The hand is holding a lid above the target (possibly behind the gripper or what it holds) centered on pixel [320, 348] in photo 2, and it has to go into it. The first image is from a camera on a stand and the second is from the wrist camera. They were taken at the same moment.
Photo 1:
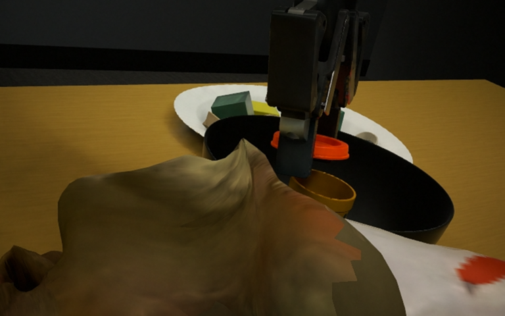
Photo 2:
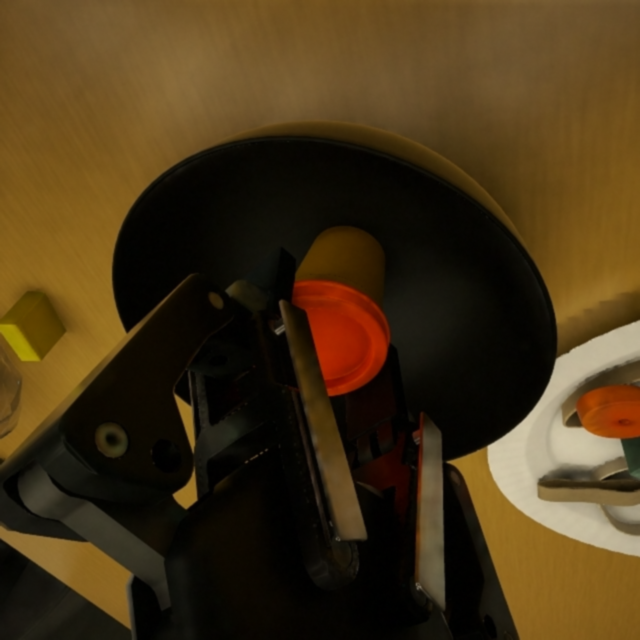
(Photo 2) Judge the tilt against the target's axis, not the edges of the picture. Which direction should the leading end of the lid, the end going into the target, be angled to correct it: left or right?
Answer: right

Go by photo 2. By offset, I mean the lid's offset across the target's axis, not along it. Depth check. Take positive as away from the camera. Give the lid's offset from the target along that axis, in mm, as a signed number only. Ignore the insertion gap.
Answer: -18.2
